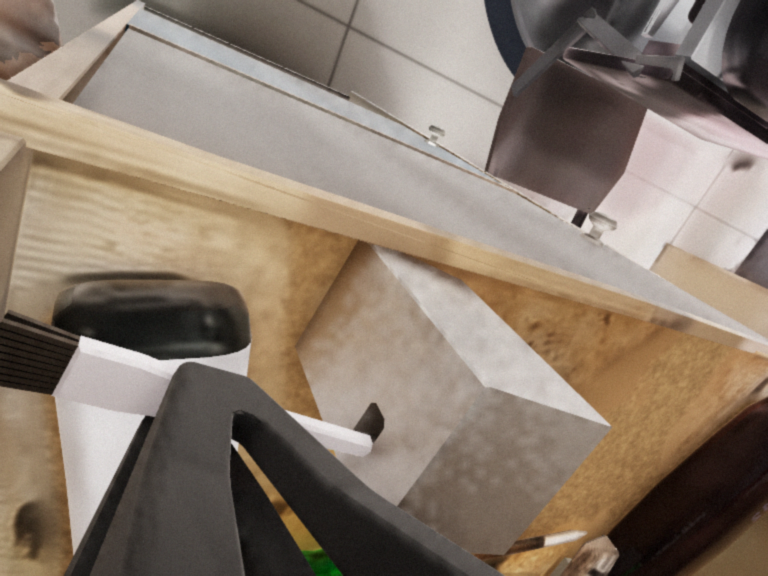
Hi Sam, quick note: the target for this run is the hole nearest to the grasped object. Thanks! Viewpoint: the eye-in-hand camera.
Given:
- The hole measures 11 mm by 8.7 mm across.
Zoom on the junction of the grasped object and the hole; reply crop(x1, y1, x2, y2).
crop(270, 380, 410, 520)
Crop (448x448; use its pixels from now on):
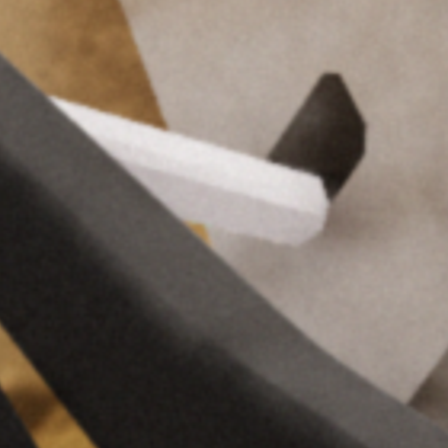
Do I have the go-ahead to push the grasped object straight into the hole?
Not yet. Tilt the grasped object's tail end 2.9° down in the image, pivoting on its leading end. Roll it 2.8° counterclockwise, as seen from its tail end. Shift the grasped object 3.9 mm up in the image and 2.0 mm away from the camera. Then push it straight in.
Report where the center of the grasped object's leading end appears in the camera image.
[318, 214]
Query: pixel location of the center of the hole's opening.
[313, 156]
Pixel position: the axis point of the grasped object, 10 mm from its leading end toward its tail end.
[202, 184]
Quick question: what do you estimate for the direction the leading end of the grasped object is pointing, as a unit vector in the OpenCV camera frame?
[0.77, 0.37, 0.52]
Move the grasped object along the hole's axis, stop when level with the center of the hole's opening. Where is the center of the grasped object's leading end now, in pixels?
[318, 215]
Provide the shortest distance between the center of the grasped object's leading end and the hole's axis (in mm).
4.4
